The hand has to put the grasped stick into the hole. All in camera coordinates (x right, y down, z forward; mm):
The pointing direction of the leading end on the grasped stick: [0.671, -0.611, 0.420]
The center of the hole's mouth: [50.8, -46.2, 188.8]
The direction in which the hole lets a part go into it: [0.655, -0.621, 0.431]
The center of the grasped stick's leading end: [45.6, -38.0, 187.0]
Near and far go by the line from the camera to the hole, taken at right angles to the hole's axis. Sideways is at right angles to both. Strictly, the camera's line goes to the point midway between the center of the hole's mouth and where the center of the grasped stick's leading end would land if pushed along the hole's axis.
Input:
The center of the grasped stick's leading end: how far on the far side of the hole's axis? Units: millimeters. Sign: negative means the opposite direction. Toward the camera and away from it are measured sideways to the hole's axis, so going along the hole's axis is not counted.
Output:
2
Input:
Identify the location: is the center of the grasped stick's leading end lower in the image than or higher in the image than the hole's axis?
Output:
lower
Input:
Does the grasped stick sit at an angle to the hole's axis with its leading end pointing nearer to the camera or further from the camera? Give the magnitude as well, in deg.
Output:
1 degree nearer
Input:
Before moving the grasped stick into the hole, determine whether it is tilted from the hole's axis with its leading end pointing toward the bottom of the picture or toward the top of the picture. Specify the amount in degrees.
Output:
1 degree down
